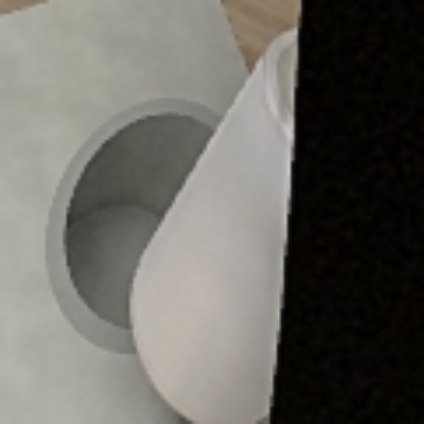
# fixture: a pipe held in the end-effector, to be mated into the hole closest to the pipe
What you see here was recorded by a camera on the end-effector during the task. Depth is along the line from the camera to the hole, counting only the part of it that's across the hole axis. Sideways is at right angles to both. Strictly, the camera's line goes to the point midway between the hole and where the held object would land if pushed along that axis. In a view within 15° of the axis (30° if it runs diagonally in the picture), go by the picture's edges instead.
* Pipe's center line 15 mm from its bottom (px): [260, 238]
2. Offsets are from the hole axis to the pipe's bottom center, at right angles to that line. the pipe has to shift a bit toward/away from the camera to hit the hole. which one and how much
away, 10.4 mm
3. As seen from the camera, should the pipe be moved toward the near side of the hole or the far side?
far
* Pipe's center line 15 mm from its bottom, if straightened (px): [245, 270]
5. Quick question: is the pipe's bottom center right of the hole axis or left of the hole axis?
Right
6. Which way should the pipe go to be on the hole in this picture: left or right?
left
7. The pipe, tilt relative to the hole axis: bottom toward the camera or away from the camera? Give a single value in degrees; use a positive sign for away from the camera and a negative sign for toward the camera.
-22
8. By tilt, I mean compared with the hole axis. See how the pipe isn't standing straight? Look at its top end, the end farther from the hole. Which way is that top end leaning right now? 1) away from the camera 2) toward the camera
1
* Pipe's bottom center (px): [216, 313]
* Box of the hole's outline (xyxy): [64, 113, 243, 330]
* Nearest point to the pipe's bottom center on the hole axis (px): [174, 183]
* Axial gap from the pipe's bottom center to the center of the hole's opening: 9.7 mm
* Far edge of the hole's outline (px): [214, 130]
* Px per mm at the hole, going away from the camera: 6.1
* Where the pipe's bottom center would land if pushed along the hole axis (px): [198, 339]
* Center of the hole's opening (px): [159, 209]
